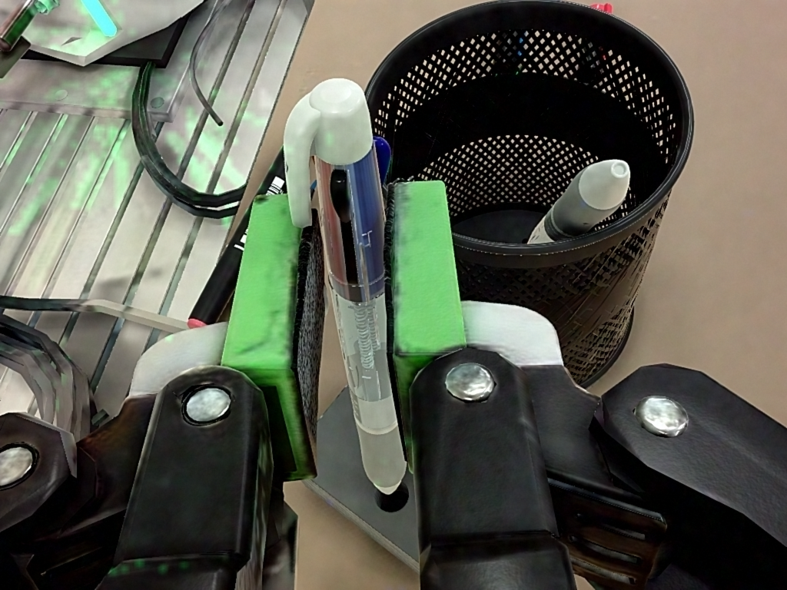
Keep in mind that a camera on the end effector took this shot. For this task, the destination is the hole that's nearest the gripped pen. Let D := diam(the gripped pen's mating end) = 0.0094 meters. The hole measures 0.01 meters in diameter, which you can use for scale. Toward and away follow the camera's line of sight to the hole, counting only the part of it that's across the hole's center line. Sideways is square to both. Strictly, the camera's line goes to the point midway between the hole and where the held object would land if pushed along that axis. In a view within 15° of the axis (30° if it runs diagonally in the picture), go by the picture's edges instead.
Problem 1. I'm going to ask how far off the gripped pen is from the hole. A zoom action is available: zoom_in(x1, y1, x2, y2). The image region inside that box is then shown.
zoom_in(340, 430, 440, 530)
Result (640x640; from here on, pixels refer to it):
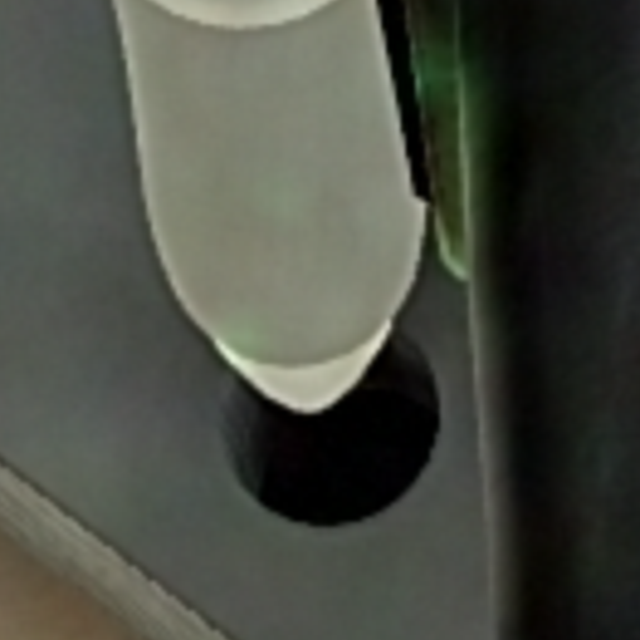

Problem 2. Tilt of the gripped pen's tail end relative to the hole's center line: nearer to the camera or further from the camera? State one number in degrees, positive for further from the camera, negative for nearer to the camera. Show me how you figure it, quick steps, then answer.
If it were straight, the gripped pen would be seen about 17° from end-on
It's seen about 19° from end-on
Its tail end leans 19 - 17 = 2° further from the camera, so its bottom points nearer to the camera
So: 2

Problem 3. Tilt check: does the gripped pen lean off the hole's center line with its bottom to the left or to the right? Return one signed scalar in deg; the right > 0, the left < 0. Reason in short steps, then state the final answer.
Bottom at (308, 375)
30 mm back along its center line: (275, 114)
If it were straight, that would be at (212, 161)
The difference has a component of 76.8 px to the right
At about 26.41 px/mm, that's 76.8 / 26.41 = 2.9 mm
Its tail end leans asin(2.9 / 30) = 6° that way, so its bottom points to the left
So: -6
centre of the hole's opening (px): (327, 412)
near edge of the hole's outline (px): (374, 515)
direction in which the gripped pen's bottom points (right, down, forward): [0.04, 0.54, 0.84]
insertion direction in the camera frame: [0.12, 0.49, 0.87]
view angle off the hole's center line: 16°
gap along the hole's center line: 6.5 mm
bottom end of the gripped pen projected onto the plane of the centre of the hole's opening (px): (326, 415)
